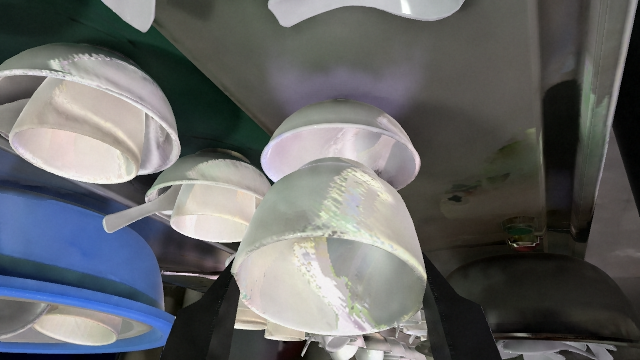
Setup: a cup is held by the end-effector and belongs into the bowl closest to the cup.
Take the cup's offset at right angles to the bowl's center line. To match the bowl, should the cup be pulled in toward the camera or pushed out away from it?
Pushed out
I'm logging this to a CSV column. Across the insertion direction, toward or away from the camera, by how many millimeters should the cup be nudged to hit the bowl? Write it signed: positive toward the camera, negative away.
-40.5
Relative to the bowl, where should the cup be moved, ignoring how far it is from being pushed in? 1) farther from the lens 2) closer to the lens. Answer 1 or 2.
1
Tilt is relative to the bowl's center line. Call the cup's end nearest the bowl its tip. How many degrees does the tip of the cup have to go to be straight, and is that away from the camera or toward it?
17.8°, toward the camera
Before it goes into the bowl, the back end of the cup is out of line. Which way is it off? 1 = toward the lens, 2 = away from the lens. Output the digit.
1
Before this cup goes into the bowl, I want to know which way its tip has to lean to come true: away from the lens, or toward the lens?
Toward the lens
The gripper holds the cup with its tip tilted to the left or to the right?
The tip is tilted to the right.
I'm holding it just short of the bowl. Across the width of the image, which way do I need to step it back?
To the right.
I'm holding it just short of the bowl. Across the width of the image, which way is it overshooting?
To the left.
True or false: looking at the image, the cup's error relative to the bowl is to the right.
False
